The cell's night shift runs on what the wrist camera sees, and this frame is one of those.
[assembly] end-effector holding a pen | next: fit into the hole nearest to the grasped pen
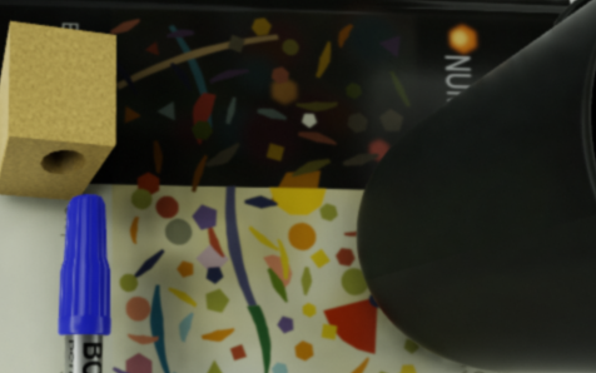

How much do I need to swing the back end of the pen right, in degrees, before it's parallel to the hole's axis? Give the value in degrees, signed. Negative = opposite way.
0.4
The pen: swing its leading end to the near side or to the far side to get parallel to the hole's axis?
Far side
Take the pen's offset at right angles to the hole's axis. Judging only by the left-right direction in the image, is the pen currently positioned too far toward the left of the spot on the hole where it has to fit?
No
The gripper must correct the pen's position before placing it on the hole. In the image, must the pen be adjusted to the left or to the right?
To the left
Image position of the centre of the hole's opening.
(63, 162)
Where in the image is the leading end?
(86, 200)
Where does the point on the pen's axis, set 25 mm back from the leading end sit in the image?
(85, 267)
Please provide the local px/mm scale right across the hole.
2.7
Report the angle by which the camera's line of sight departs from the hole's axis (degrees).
60.9°
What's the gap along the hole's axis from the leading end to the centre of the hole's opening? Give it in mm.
15.1 mm
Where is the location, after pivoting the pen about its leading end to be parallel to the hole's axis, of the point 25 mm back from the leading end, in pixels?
(85, 266)
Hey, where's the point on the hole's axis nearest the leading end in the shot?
(62, 201)
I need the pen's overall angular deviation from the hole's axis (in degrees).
5.2°
